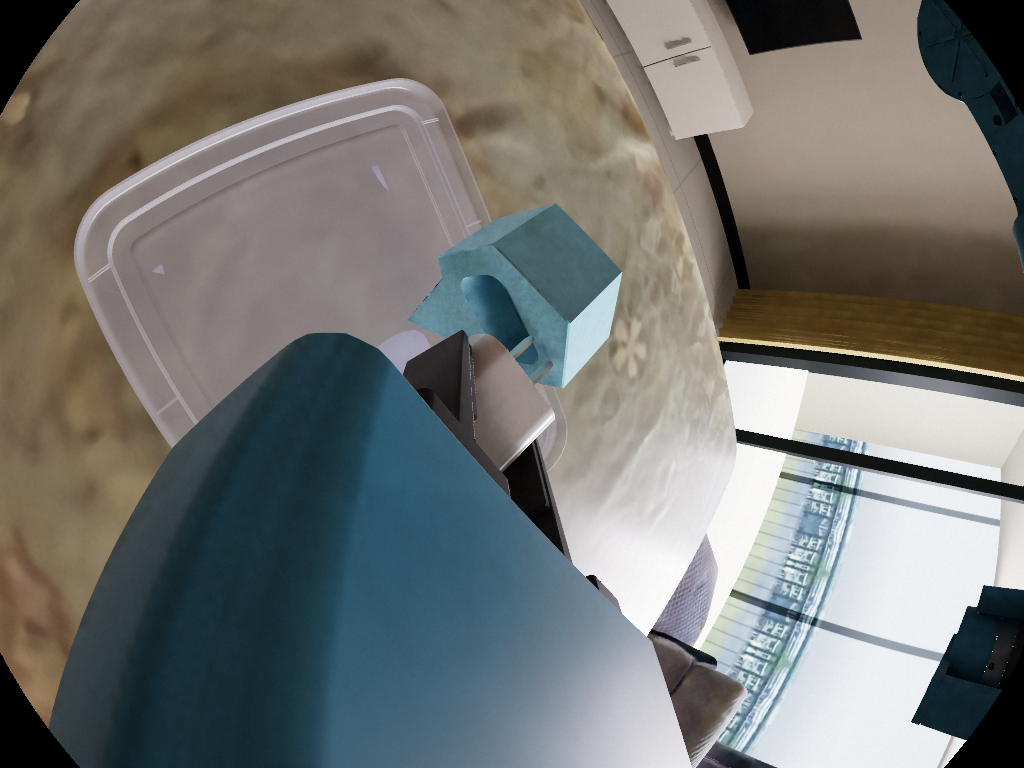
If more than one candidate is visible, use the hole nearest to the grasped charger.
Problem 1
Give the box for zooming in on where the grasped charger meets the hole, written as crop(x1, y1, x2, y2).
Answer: crop(440, 200, 710, 470)
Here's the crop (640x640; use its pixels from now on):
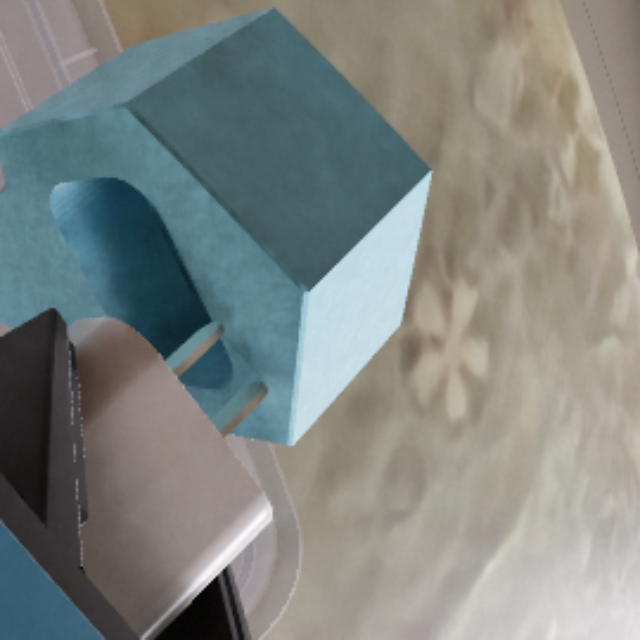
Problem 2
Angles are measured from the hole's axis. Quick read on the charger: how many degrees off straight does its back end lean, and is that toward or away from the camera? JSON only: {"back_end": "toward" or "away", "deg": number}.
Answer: {"back_end": "away", "deg": 11}
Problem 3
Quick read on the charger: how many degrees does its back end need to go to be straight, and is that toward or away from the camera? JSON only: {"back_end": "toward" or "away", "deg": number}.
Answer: {"back_end": "toward", "deg": 11}
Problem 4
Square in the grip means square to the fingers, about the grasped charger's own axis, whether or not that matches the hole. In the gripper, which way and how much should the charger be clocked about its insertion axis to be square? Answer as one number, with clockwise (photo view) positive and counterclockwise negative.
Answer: 12°
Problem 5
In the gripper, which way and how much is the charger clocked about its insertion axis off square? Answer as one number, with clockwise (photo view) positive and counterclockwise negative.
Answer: -12°
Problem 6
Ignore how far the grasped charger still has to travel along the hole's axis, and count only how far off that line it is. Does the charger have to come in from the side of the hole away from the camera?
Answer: No
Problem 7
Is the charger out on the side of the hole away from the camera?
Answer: No
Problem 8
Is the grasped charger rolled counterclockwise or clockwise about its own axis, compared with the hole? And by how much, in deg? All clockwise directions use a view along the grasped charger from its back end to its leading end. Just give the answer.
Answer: Counterclockwise, 12 deg
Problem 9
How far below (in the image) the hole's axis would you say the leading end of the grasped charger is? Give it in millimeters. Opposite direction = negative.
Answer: 20
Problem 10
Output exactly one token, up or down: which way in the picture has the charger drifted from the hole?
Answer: down
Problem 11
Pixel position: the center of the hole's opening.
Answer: (140, 288)
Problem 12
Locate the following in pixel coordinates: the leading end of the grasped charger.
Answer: (241, 354)
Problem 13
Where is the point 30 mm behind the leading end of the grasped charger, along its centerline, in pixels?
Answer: (110, 479)
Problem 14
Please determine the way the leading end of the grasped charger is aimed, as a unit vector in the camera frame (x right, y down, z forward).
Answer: [0.70, -0.67, 0.26]
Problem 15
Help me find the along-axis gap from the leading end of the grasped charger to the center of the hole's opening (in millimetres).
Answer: 1 mm
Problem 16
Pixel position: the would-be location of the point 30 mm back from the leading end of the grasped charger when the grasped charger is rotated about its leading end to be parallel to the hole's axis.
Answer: (120, 474)
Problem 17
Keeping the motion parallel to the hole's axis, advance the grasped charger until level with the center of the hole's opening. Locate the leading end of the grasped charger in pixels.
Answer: (246, 349)
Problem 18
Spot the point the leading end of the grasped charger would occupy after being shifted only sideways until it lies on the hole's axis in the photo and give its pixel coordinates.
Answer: (135, 292)
